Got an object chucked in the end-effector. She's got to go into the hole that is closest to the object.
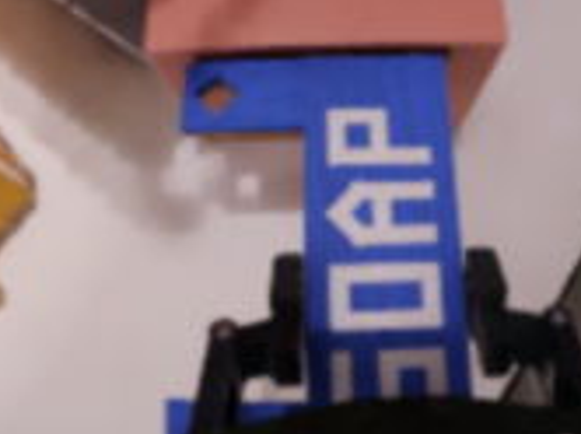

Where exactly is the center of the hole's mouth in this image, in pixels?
(322, 55)
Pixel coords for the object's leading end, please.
(314, 63)
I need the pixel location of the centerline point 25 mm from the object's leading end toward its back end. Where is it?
(313, 133)
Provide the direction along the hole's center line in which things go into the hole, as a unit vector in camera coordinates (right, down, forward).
[-0.05, -0.96, 0.28]
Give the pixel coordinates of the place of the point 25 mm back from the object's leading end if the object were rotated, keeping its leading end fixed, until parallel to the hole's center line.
(315, 137)
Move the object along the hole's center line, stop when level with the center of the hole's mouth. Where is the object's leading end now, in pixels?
(314, 54)
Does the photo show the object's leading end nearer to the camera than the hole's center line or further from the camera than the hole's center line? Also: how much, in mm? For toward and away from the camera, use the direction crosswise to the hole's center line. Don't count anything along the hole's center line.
Can't tell exactly from this view: probably between 7.0 mm nearer and 4.0 mm further. I'd look again from closer, or from another side.
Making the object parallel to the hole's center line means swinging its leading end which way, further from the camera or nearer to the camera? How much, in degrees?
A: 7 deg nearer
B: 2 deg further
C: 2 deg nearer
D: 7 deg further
A
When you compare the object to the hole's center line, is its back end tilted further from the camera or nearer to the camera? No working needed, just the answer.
nearer
